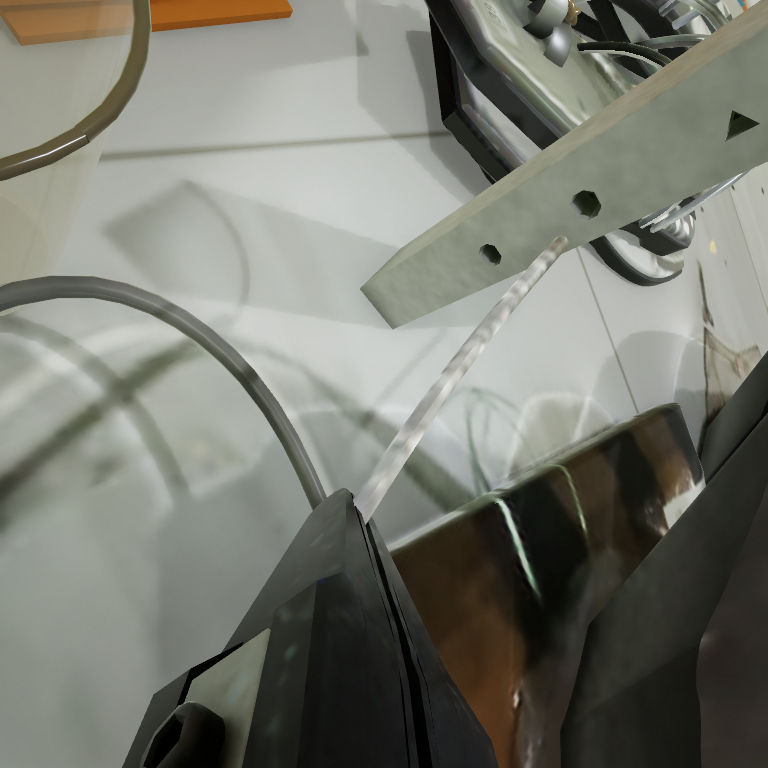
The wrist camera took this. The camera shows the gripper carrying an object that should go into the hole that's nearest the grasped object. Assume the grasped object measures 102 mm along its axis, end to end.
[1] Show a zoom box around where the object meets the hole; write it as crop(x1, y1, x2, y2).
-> crop(510, 160, 680, 330)
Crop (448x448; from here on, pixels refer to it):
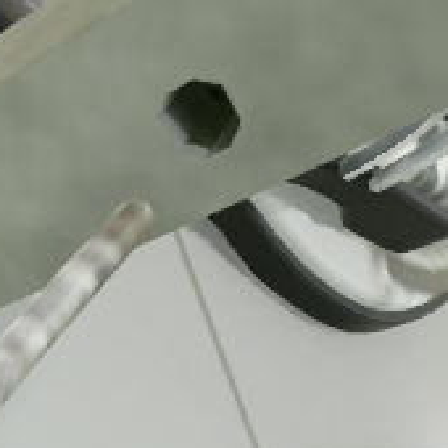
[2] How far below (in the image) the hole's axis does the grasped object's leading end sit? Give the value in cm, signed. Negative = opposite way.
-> +0.4
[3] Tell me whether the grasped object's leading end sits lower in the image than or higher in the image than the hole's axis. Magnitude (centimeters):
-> 0.4 cm lower
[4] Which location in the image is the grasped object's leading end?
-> (136,215)
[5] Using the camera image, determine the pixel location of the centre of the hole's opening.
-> (199,119)
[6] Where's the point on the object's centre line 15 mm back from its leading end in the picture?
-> (75,301)
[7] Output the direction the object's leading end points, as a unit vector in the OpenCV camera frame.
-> [0.56, -0.67, 0.49]
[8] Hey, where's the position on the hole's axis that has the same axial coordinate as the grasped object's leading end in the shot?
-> (155,185)
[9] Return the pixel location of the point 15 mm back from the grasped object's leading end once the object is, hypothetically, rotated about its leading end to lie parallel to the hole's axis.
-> (79,301)
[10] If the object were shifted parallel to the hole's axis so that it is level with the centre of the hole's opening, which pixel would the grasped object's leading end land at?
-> (180,150)
